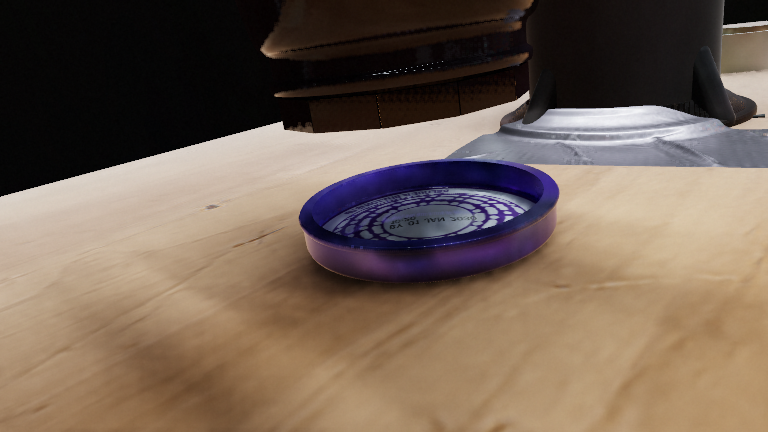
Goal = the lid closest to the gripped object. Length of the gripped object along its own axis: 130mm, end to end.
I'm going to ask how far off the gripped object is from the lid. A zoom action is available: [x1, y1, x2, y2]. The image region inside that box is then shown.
[180, 0, 610, 430]
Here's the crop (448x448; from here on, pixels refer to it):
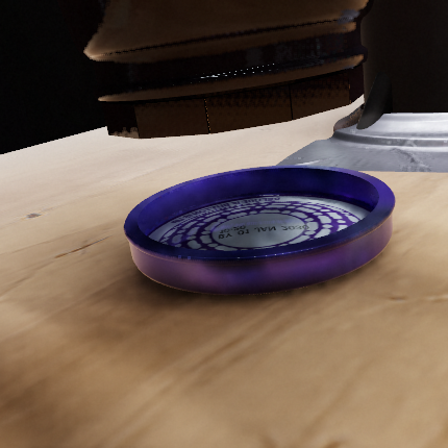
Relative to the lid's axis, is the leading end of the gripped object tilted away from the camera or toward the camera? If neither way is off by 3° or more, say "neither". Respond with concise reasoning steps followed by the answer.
If it were straight, the gripped object would be seen about 82° from end-on
It's seen about 82° from end-on
Its top leans 82 - 82 = 0°
Answer: neither
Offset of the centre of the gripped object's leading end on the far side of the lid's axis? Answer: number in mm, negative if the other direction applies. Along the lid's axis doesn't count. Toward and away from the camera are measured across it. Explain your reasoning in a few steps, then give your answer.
Leading end at [233, 112], lid at [255, 202]
Gap along the axis ≈ 22.9 mm
Pushed straight in, it lands at [244, 203]
Its miss has a component of 0.1 px away from the camera
Scale that way ≈ 1.22 px/mm
Offset = 0.1 / 1.22 = 0.1 mm
Answer: 0.1
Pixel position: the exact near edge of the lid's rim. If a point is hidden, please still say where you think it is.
[262, 249]
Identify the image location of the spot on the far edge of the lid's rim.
[250, 172]
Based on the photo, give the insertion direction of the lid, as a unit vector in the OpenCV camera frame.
[0.14, 0.93, 0.34]
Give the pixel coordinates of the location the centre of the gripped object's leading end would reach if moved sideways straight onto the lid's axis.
[244, 111]
